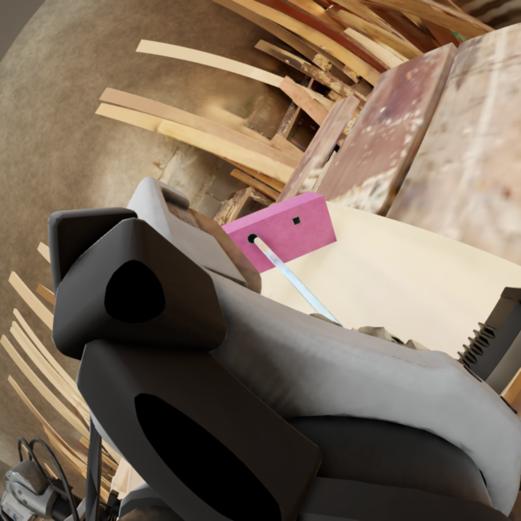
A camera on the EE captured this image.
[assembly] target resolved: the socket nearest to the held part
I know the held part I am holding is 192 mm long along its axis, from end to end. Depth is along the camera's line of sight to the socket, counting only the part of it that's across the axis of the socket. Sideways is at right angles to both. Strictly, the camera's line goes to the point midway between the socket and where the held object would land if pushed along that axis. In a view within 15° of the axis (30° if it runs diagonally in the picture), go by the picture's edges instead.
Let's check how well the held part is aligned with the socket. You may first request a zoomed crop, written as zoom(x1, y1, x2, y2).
zoom(200, 200, 300, 300)
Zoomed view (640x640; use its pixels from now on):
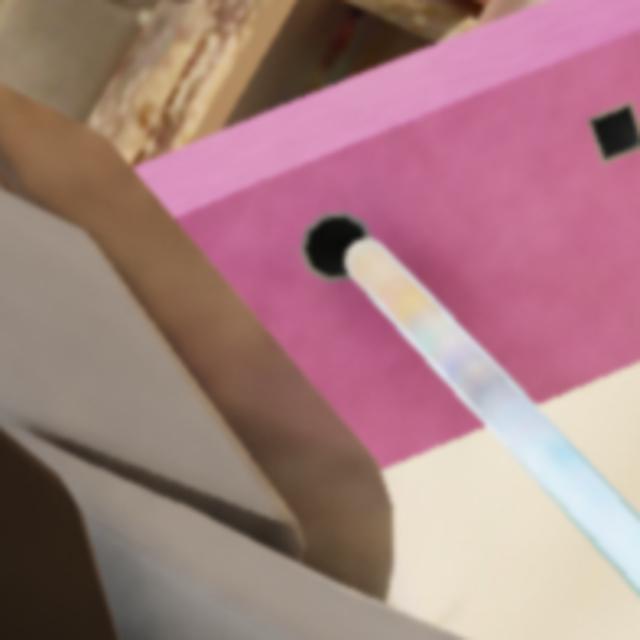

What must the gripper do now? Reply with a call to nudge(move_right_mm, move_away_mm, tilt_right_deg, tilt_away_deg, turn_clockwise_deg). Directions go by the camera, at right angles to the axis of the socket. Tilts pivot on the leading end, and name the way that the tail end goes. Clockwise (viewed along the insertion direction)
nudge(-2.6, -2.6, -6, -11, 0)
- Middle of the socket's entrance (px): x=336, y=246
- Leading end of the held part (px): x=361, y=254
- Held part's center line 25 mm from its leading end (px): x=422, y=319
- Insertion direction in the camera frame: [-0.17, -0.32, 0.93]
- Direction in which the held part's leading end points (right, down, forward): [-0.34, -0.42, 0.84]
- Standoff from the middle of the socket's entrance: 1 mm
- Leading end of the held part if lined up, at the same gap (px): x=338, y=249
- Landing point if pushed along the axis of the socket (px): x=359, y=252
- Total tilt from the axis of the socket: 13°
